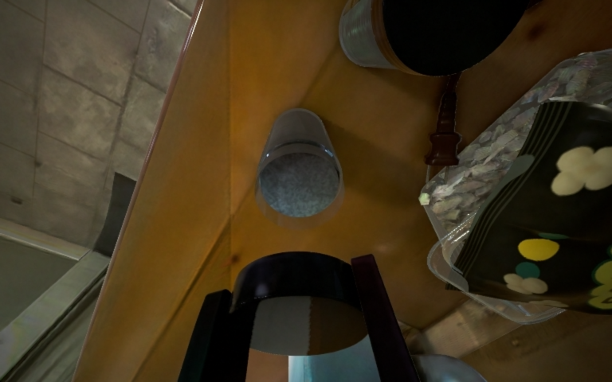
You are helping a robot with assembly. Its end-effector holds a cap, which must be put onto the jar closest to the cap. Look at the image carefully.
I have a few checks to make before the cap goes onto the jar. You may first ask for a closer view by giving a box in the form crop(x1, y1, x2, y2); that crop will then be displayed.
crop(100, 52, 430, 382)
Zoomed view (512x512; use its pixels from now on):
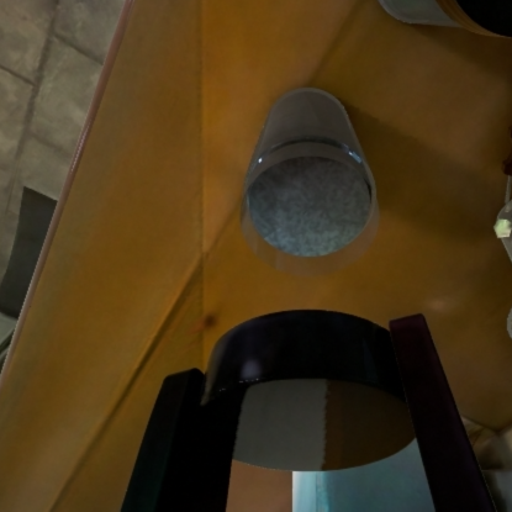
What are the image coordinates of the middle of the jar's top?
[309, 207]
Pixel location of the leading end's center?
[309, 370]
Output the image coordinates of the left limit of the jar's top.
[248, 208]
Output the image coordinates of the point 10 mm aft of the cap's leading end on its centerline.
[308, 417]
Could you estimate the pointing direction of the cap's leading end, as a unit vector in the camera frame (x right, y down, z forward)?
[-0.01, -0.61, 0.79]
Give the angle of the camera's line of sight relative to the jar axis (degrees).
29 degrees
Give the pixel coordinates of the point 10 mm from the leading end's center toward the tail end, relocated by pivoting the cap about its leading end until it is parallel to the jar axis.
[309, 414]
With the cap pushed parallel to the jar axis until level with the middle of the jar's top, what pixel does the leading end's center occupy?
[307, 258]
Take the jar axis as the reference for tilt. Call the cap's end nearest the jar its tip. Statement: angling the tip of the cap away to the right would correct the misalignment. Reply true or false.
false
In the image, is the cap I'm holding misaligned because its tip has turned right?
Yes
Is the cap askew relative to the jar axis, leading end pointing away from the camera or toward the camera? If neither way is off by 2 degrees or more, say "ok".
Toward
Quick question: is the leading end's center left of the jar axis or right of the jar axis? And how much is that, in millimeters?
Left, 1 mm
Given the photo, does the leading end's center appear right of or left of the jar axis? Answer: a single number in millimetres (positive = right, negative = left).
-1
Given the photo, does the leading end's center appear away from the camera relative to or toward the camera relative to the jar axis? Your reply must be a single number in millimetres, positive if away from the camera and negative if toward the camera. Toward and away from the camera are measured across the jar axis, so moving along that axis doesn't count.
19
